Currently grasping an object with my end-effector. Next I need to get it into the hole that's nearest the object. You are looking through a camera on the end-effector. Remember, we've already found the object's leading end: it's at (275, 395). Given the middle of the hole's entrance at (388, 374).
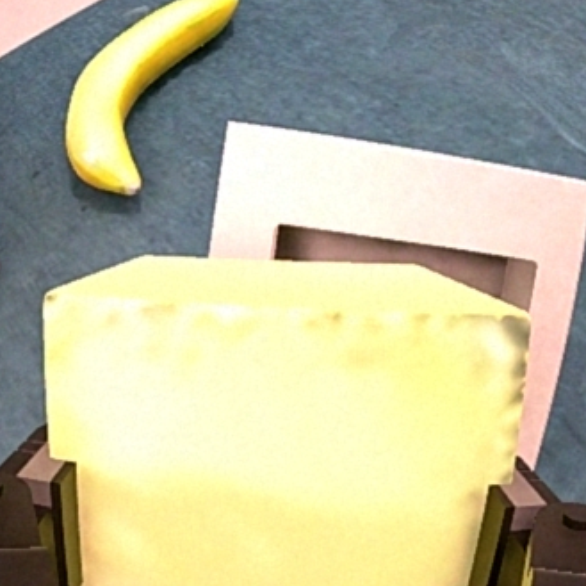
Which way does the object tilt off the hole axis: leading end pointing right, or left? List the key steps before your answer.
Leading end at (275, 395)
50 mm back along its center line: (276, 481)
If it were straight, that would be at (260, 486)
The difference has a component of 16.7 px right
At about 5.58 px/mm, that's 16.7 / 5.58 = 3.0 mm
Its back end leans asin(3.0 / 50) = 3° that way, so its leading end points left
Answer: Left
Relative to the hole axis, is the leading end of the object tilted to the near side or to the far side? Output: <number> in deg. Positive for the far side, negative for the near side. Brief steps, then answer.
If it were straight, the object would be seen about 20° from end-on
It's seen about 18° from end-on
Its back end leans 20 - 18 = 2° to the near side, so its leading end points to the far side
Answer: 2
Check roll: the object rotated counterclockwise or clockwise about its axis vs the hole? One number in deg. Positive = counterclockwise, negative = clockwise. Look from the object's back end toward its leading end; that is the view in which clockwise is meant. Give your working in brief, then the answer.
Across its leading end, its midline runs from (139, 387) to (409, 398)
Matched to the hole, that would run from (140, 374) to (407, 411)
So it's rolled about 6° counterclockwise
Answer: 6
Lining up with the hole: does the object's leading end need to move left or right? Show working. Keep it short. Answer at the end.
Leading end at (275, 395), hole at (388, 374)
Gap along the axis ≈ 8.7 mm
Pushed straight in, it lands at (276, 385)
Its miss has a component of 112.5 px left
Scale that way ≈ 3.72 px/mm
Offset = 112.5 / 3.72 = 30.2 mm
Answer: Right
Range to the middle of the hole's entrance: 16.6 cm
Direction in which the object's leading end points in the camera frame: [-0.03, -0.03, 1.00]
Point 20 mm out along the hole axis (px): (399, 398)
